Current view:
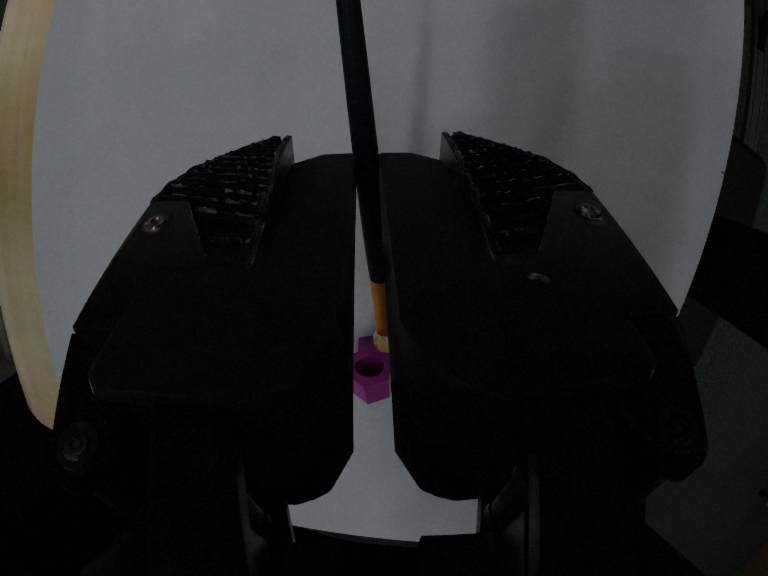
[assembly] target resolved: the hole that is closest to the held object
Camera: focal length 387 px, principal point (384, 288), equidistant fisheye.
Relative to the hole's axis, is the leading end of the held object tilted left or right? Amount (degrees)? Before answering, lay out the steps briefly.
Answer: Leading end at (387, 348)
50 mm back along its center line: (379, 278)
If it were straight, that would be at (380, 272)
The difference has a component of 1.7 px left
At about 2.77 px/mm, that's 1.7 / 2.77 = 0.6 mm
Its rear end leans asin(0.6 / 50) = 1° that way, so its leading end points right
So: 1° right
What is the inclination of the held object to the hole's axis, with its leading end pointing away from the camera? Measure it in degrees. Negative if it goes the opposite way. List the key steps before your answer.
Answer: If it were straight, the held object would be seen about 34° from end-on
It's seen about 30° from end-on
Its rear end leans 34 - 30 = 4° towards the camera, so its leading end points away from the camera
So: 4
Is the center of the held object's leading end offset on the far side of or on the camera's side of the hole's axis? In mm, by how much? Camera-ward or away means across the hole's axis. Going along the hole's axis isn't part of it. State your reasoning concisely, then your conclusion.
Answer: Leading end at (387, 348), hole at (369, 366)
Gap along the axis ≈ 11.3 mm
Pushed straight in, it lands at (388, 361)
Its miss has a component of 2.9 px away from the camera
Scale that way ≈ 1.75 px/mm
Offset = 2.9 / 1.75 = 1.7 mm
So: 1.7 mm to the far side
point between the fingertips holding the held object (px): (367, 168)
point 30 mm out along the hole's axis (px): (362, 330)
